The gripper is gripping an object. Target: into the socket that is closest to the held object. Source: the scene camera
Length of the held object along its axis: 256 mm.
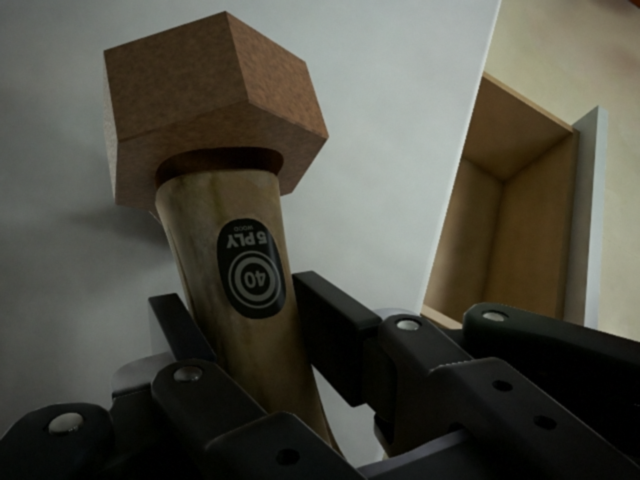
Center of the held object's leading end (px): [217, 187]
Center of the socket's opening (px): [221, 172]
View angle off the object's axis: 64°
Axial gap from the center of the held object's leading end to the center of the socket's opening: 3.0 mm
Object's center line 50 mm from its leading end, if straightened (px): [257, 362]
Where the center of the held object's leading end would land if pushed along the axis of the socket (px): [215, 177]
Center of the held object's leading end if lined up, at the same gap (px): [223, 181]
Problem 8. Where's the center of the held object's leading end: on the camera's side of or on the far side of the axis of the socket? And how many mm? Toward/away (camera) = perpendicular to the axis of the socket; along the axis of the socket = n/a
Far side, 2.5 mm
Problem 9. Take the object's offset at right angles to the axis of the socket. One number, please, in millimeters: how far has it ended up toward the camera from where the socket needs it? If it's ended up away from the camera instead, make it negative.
-2.5 mm
